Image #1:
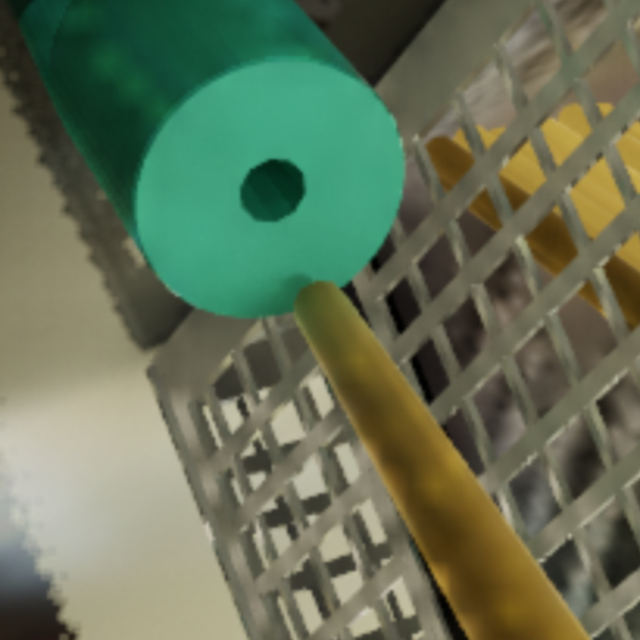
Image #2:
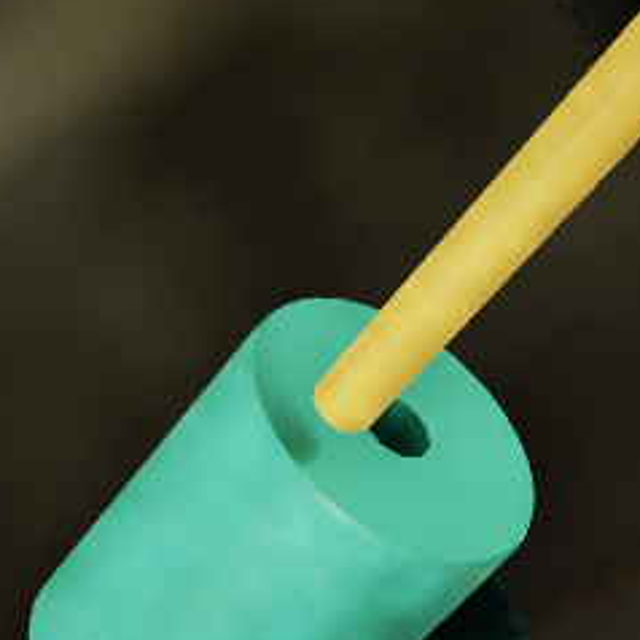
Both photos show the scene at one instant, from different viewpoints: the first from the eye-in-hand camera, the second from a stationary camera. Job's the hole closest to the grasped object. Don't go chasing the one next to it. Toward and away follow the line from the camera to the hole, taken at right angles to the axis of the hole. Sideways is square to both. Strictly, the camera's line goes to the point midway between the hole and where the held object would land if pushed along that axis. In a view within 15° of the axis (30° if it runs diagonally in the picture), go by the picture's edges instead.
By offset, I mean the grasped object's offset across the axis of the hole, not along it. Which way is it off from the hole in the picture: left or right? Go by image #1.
Right

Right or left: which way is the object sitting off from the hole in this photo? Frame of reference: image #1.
right

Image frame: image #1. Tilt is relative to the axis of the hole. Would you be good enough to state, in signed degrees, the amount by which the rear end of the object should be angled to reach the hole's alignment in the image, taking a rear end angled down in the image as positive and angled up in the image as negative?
+8.9°

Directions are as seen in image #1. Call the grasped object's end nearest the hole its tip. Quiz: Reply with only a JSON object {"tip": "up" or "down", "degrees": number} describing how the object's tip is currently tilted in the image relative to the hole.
{"tip": "down", "degrees": 8.9}

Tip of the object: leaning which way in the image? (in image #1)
Right

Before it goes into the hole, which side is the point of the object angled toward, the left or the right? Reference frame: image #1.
It's angled toward the right.

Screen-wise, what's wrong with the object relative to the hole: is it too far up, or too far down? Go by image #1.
It's too far down on the screen.
